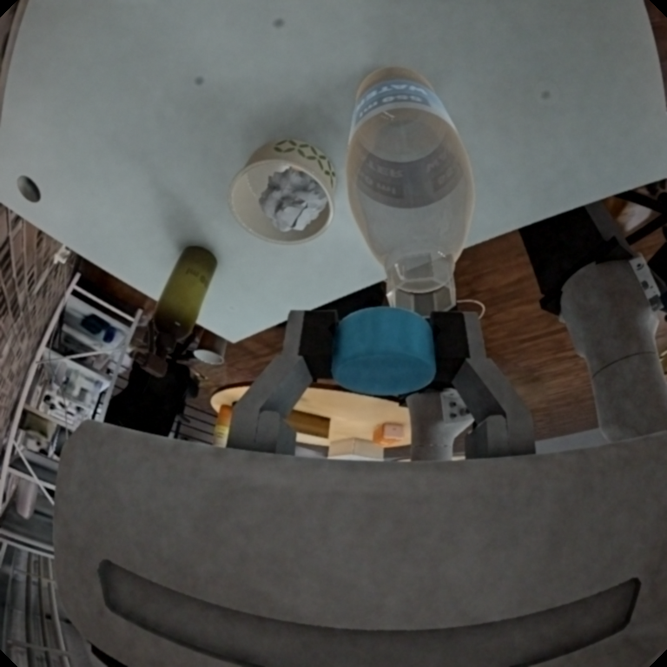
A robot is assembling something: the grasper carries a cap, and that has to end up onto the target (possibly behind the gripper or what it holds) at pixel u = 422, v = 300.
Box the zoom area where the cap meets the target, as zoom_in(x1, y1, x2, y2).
zoom_in(280, 170, 540, 430)
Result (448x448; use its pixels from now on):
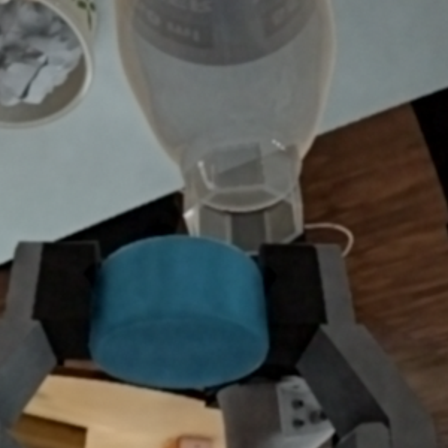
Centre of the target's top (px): (244, 223)
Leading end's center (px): (178, 283)
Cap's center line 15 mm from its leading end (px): (178, 358)
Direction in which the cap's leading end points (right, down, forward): [0.08, -0.85, 0.53]
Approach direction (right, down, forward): [0.10, -0.86, 0.49]
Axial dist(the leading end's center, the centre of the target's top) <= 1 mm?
No
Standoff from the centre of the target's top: 0.0164 m
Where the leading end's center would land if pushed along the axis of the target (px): (180, 212)
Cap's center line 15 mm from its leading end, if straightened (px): (176, 359)
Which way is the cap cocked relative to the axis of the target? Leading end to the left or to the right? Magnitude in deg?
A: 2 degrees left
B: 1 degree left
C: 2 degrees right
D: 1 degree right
A
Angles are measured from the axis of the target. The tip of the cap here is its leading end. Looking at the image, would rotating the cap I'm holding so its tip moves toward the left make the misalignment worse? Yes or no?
Yes
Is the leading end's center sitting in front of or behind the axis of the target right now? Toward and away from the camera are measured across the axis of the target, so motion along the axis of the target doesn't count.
In front
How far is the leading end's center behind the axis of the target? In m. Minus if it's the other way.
-0.0044
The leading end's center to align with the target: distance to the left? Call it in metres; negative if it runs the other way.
-0.0131
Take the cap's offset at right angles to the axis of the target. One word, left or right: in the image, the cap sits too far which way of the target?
left
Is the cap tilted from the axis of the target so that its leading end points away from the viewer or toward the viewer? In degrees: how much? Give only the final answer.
Away, 2 degrees
